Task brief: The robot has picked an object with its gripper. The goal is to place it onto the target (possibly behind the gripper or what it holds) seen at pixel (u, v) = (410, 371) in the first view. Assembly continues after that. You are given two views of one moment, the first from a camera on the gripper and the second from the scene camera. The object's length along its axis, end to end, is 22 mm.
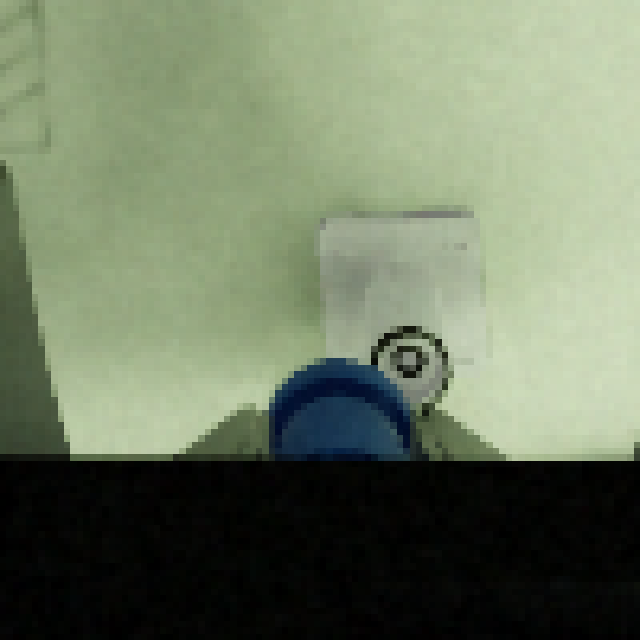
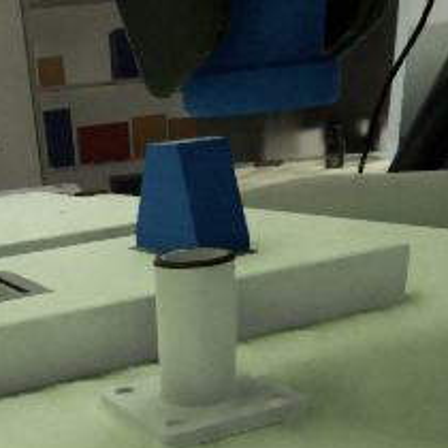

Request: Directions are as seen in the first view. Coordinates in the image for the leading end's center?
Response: (339, 437)
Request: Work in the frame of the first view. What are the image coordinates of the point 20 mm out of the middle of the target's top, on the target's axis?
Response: (422, 490)
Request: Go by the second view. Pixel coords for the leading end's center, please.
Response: (259, 109)
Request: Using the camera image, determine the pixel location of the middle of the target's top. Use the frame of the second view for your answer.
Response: (193, 254)
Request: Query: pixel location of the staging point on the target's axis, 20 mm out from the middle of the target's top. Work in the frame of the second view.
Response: (186, 20)
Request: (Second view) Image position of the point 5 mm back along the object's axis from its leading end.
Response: (260, 48)
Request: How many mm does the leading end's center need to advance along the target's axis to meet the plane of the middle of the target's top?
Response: 12.4 mm
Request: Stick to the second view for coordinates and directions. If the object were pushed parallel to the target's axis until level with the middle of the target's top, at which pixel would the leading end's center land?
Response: (258, 244)
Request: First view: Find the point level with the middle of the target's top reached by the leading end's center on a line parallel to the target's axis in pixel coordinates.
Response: (338, 367)
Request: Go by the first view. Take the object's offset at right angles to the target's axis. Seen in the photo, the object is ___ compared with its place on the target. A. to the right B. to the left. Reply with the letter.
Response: B
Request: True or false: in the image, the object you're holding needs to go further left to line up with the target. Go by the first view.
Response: False
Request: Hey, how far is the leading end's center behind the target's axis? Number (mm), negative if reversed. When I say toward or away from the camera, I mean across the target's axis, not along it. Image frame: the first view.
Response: -0.6
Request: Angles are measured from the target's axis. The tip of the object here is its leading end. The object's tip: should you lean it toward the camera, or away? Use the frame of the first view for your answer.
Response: toward
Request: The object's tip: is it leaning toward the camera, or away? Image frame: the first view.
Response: away
